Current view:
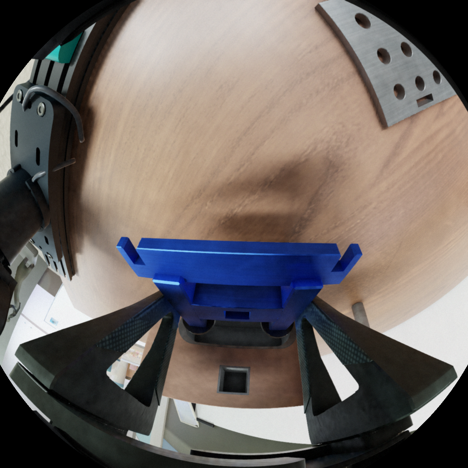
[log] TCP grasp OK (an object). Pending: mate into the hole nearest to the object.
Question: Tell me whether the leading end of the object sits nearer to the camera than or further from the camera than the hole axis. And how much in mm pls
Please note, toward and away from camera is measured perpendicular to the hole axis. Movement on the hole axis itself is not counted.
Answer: 0.6 mm further

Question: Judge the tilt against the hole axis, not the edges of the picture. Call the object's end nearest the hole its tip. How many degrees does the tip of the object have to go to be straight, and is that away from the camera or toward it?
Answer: 5°, toward the camera

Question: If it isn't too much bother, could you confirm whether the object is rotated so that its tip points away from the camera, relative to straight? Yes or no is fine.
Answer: Yes

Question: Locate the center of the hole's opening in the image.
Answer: (237, 329)

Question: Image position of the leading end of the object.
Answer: (237, 322)

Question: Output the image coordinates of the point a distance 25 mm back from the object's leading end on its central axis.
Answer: (237, 310)

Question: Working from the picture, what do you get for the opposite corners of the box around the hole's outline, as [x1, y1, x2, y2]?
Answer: [186, 312, 289, 346]

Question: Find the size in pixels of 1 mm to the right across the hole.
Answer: 1.4

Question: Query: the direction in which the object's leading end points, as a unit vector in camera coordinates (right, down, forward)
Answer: [0.02, 0.68, 0.73]

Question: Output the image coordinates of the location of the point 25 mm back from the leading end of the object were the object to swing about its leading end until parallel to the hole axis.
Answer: (237, 306)

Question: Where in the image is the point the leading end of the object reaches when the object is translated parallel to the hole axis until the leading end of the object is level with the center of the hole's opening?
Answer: (238, 328)
